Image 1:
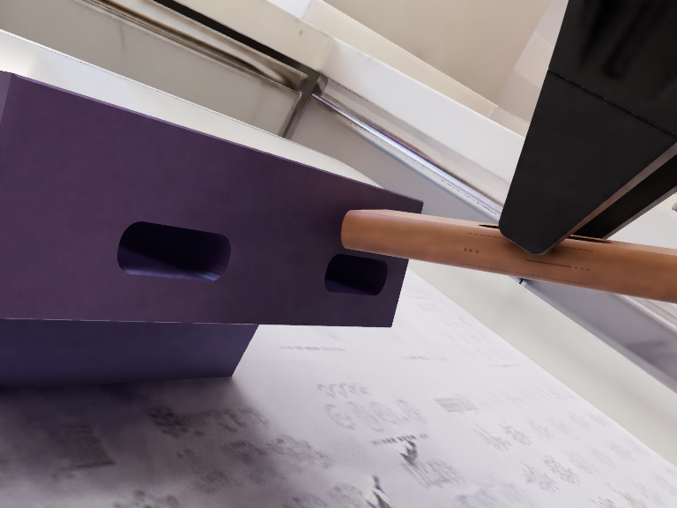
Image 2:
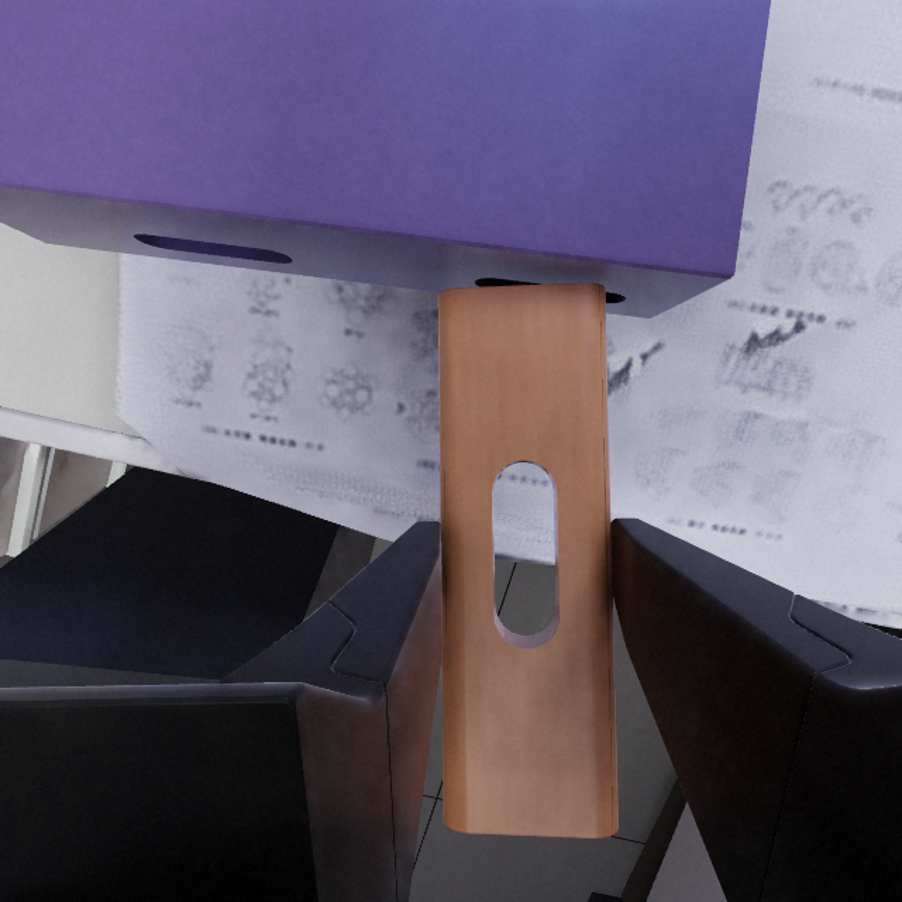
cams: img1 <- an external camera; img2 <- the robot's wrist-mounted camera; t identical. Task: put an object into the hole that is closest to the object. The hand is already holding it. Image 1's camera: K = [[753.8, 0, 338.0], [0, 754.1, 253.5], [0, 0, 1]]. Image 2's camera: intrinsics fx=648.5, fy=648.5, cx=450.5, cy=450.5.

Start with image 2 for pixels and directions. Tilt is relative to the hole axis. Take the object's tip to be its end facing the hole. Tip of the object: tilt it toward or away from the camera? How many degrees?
Toward, 5°
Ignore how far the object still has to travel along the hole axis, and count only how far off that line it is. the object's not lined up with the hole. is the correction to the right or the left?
to the right
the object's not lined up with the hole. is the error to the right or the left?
to the left
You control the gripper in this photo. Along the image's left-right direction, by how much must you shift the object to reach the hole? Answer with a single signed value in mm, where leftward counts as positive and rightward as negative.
-5 mm
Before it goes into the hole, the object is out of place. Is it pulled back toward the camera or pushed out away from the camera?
Pulled back
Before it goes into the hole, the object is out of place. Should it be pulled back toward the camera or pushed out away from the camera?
Pushed out
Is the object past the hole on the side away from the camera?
No
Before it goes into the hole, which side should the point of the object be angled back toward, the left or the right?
It should be angled back toward the right.
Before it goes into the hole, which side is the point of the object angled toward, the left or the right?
It's angled toward the left.
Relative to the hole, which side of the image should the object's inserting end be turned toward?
Right
